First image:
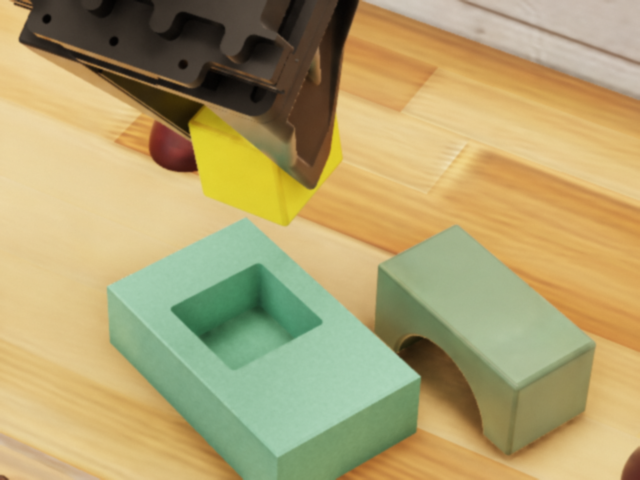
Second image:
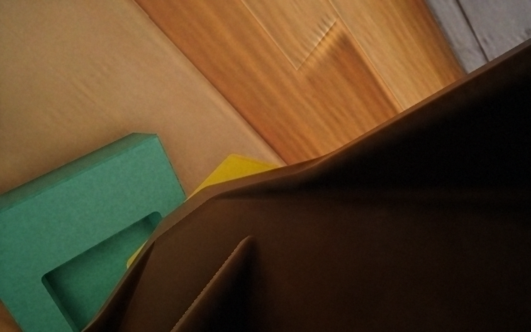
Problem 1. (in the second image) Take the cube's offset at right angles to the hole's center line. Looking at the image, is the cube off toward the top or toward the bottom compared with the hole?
It's off toward the top of the image.
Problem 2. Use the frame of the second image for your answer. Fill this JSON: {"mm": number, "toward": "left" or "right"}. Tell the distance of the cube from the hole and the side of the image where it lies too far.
{"mm": 11.5, "toward": "right"}
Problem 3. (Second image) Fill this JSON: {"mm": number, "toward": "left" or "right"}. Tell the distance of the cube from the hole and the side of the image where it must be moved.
{"mm": 11.5, "toward": "left"}
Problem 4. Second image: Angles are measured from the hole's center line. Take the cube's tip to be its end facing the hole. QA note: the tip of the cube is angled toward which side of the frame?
Right
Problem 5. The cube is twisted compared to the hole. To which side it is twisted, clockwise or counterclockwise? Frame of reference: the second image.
Counterclockwise
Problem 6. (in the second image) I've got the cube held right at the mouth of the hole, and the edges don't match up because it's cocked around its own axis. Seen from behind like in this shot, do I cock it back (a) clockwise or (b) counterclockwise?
a
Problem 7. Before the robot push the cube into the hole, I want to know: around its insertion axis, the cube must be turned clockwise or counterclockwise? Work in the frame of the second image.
Clockwise
